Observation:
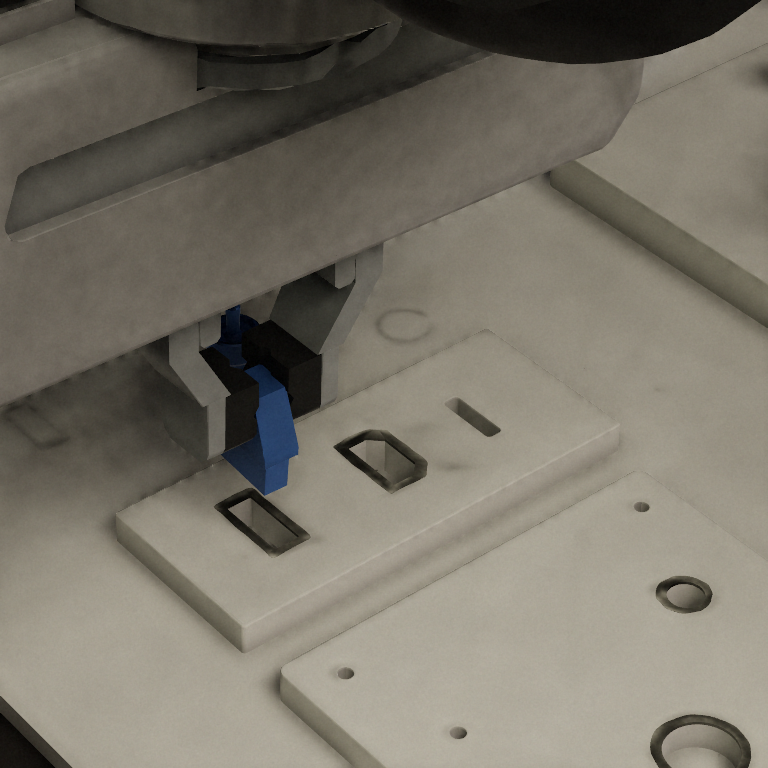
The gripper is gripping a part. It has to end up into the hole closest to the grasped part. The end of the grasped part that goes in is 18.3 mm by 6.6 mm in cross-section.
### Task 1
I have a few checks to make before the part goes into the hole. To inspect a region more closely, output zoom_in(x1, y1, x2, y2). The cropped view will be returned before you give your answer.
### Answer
zoom_in(170, 410, 360, 600)
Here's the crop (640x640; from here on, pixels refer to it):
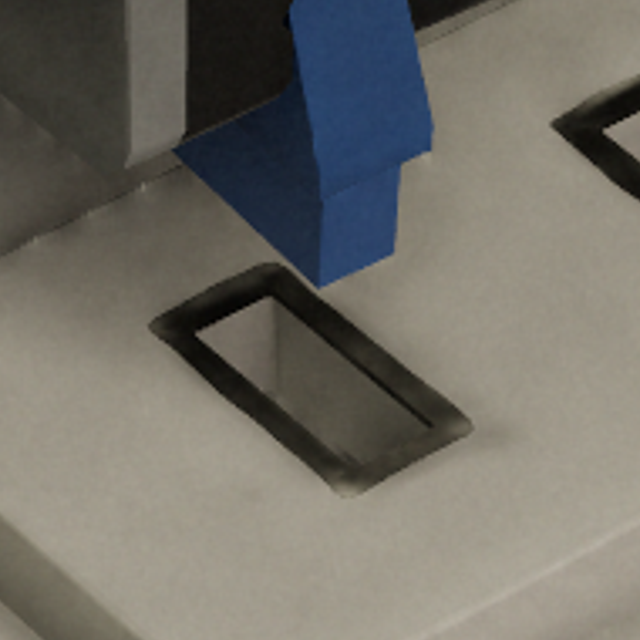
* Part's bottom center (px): (277, 197)
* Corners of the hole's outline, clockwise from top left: (186, 328), (270, 286), (438, 426), (353, 471)
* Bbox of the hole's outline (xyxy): [186, 286, 438, 471]
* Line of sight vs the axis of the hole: 49°
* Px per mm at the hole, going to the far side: 9.4
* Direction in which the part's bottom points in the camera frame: [-0.07, 0.77, 0.64]
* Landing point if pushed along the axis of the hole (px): (281, 374)
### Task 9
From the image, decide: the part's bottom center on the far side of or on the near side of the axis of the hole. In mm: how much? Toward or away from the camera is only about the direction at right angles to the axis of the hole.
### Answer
0 mm
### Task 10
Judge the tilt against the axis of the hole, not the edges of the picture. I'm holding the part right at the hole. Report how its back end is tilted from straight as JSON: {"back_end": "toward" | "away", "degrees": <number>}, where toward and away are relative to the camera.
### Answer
{"back_end": "toward", "degrees": 2}
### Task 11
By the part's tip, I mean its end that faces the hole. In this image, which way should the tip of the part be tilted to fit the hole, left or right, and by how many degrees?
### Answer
Right, 3 degrees
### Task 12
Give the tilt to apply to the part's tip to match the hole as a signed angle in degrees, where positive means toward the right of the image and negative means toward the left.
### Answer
+3°
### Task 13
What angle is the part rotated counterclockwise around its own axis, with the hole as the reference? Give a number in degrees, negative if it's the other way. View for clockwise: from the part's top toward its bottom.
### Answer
-1
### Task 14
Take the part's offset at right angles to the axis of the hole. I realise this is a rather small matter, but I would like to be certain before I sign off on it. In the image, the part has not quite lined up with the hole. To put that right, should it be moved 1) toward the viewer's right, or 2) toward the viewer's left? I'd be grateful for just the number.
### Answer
1
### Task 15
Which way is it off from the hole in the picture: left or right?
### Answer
Left
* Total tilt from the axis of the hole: 4°
